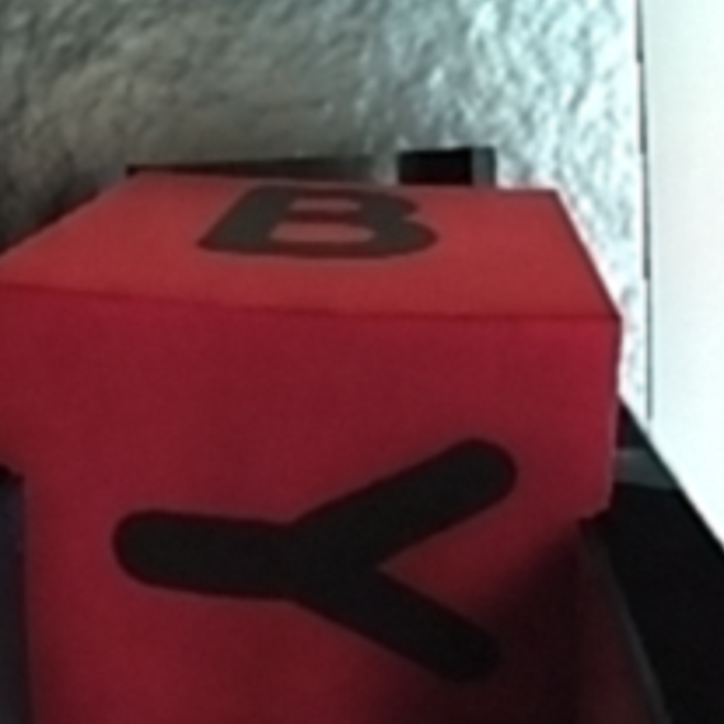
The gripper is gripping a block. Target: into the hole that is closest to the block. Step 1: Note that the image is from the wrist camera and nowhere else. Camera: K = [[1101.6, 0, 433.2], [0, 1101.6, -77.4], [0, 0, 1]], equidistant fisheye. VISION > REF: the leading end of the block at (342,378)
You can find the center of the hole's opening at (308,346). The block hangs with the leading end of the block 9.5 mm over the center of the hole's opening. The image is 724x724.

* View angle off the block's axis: 21°
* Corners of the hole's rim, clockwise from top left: (95,166), (495,144), (511,498), (137,521)
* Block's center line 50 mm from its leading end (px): (285,588)
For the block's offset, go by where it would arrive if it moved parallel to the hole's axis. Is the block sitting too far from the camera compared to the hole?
Yes
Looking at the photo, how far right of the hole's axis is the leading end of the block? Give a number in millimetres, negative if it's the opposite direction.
+4.0
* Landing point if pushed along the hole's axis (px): (340,352)
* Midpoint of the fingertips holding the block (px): (322,367)
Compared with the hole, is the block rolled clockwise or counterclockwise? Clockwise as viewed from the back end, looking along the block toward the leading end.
Clockwise
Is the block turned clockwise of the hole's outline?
Yes.
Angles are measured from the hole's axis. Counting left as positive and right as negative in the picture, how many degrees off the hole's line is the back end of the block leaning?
7°
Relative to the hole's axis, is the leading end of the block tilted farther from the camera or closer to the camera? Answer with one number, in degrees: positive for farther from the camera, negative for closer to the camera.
0
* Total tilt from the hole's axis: 7°
